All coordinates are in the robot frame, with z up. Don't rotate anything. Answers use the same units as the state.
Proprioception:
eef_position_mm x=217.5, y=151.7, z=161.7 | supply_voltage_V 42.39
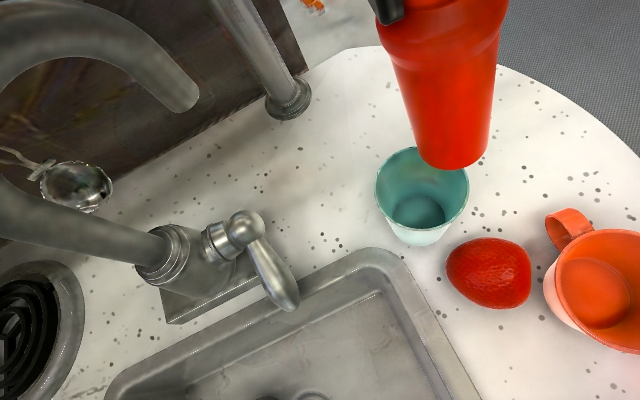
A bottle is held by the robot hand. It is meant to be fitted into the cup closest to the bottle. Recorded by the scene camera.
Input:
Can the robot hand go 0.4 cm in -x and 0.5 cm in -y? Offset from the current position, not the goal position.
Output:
x=-4.0, y=-5.0, z=0.0
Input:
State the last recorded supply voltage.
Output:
42.39 V
